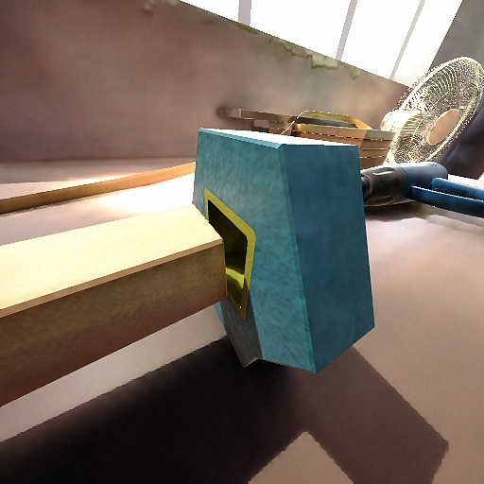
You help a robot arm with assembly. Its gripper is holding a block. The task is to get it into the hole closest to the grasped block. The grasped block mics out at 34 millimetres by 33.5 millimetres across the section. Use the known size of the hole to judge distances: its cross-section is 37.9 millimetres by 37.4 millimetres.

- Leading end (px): (210, 250)
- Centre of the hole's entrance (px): (223, 252)
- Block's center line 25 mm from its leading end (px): (153, 269)
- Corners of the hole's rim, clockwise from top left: (207, 197), (248, 237), (240, 309), (210, 259)
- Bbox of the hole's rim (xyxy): [207, 197, 248, 309]
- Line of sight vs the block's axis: 76 degrees
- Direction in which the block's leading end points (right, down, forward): [0.86, -0.30, 0.41]
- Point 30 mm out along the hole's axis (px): (151, 271)
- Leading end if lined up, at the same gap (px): (214, 254)
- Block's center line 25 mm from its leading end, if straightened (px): (151, 265)
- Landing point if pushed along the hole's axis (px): (219, 247)

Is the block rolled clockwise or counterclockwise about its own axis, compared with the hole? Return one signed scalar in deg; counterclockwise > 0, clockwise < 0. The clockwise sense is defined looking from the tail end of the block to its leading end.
-1

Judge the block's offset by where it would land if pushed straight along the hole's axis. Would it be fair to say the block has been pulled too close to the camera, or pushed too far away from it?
pushed

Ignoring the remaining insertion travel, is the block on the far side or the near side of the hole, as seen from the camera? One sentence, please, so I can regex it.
It is on the far side.

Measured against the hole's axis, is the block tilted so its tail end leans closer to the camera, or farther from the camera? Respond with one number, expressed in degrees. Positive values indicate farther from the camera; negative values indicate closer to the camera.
2

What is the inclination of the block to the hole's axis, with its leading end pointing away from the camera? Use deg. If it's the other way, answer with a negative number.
-2

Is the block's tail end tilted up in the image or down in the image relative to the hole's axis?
Down

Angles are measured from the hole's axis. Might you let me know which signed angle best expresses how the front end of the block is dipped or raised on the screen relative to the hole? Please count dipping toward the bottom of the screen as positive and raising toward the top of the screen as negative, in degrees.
-4°
